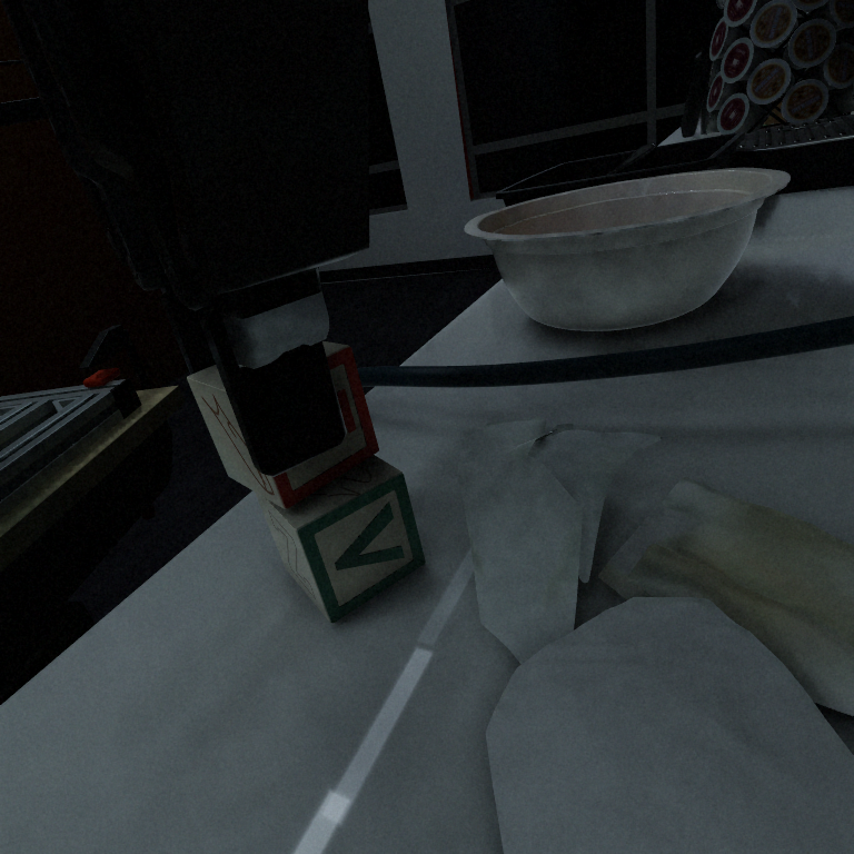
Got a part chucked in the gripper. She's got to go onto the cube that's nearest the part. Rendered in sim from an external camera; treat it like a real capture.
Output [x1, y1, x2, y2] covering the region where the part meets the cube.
[90, 330, 440, 680]
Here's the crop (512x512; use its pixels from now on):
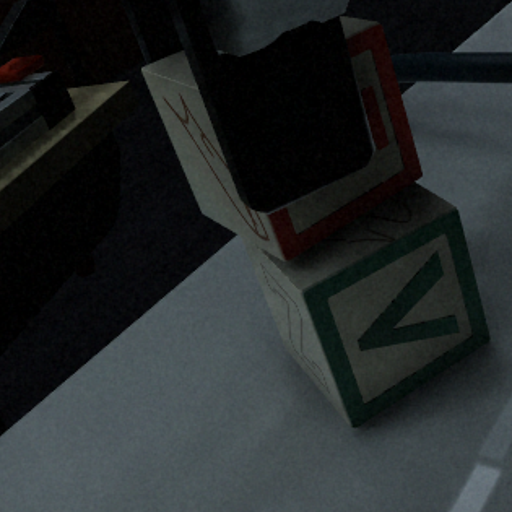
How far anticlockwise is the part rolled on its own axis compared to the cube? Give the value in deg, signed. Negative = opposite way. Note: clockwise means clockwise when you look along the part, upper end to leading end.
8.9
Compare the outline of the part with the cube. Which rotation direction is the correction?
Clockwise
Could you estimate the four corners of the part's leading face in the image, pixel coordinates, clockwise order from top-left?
[200, 214], [330, 142], [424, 176], [286, 264]
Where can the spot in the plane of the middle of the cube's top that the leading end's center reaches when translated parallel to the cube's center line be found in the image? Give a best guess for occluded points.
[313, 203]
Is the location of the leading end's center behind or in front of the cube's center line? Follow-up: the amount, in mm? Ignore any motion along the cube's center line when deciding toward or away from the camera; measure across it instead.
behind, 7.9 mm
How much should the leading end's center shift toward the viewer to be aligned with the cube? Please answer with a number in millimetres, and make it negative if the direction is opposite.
7.9
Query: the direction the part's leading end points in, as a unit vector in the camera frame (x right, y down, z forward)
[0.20, 0.87, 0.44]
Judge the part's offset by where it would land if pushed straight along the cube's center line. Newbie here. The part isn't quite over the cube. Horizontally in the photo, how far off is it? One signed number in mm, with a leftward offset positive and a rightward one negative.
+4.1 mm
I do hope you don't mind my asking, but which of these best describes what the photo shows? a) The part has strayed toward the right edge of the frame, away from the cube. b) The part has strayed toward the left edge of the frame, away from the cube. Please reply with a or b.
b
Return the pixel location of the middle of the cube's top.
[342, 215]
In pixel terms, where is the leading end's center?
[311, 195]
